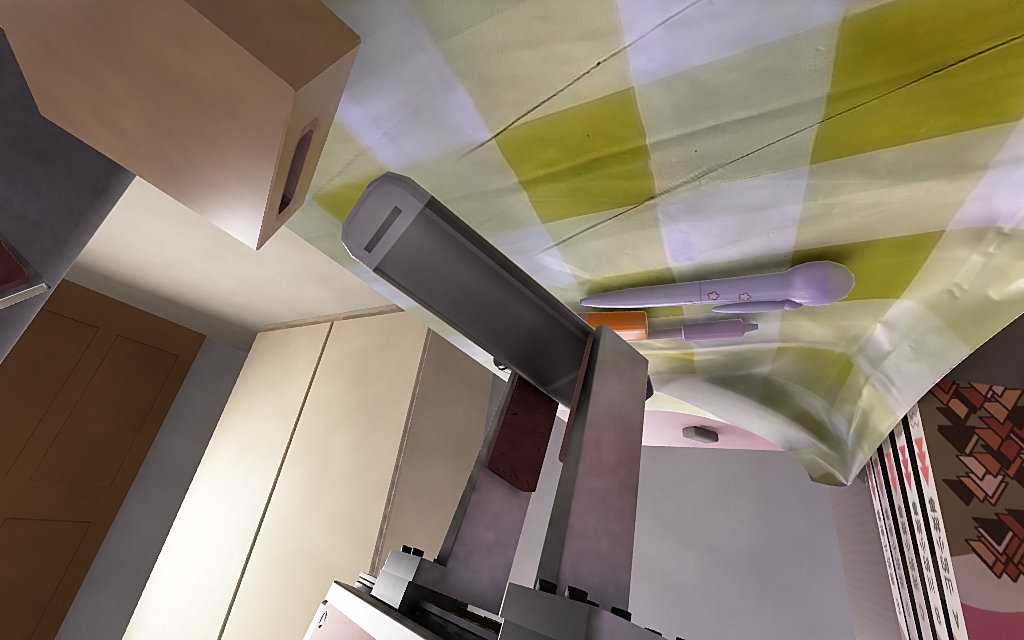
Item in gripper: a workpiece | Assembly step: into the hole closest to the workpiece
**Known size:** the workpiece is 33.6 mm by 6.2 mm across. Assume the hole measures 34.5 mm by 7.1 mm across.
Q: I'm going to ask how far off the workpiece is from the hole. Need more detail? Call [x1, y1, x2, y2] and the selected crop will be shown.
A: [230, 20, 690, 480]
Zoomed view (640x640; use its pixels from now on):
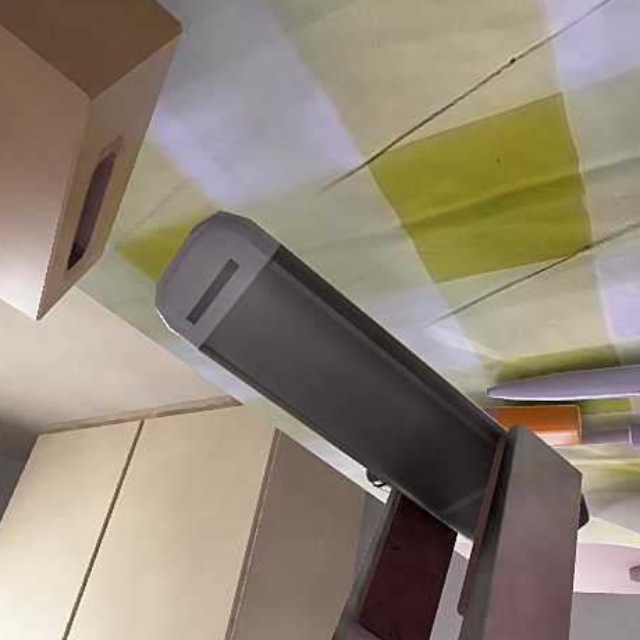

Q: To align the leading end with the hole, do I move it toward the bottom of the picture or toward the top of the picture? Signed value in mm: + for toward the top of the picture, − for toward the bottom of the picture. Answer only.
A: -4.1

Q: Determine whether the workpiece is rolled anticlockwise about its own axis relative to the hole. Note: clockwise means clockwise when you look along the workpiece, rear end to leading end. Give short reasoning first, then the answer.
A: Across its leading end, its midline runs from (151, 294) to (205, 209)
Matched to the hole, that would run from (159, 285) to (197, 218)
So it's rolled about 15° clockwise
So: No

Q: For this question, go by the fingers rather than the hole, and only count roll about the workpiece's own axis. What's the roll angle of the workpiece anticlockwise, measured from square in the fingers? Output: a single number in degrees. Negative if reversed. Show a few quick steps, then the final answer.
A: Across its leading end, its midline runs from (151, 294) to (205, 209)
Square in the fingers, that would run from (158, 285) to (198, 218)
So it's rolled about 14° clockwise
So: -14

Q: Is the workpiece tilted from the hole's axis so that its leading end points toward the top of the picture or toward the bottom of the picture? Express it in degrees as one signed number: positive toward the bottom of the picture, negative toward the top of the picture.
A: -1

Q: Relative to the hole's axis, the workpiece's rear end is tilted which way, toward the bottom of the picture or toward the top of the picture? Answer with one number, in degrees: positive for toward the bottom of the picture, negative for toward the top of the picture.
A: 1

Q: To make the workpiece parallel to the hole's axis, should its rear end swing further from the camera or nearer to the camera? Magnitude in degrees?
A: 0°

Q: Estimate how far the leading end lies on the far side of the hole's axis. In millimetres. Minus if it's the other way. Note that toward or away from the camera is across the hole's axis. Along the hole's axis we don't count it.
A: 3.1

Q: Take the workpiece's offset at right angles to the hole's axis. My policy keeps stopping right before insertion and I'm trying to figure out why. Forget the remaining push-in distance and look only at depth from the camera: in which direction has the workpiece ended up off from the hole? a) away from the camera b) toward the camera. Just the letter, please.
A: a
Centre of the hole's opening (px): (89, 216)
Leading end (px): (176, 254)
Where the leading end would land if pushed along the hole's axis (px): (105, 201)
